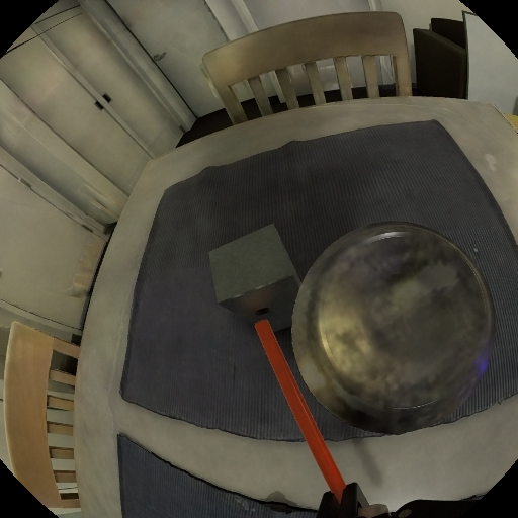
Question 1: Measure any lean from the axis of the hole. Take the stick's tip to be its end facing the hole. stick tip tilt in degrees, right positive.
-7.2

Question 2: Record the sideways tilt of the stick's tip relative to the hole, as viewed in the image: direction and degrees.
Left, 7.2°

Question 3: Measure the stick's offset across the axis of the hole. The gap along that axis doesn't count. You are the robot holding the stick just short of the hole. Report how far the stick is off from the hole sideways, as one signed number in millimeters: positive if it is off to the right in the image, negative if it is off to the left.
-2.5 mm

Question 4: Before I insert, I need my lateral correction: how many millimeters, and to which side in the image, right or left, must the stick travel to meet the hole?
2.5 mm, right

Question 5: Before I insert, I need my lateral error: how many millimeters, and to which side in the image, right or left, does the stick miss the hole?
2.5 mm, left

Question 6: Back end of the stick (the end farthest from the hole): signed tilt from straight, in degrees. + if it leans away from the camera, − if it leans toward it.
-3.7°

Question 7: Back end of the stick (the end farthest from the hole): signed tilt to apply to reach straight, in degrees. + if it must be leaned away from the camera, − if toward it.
3.7°
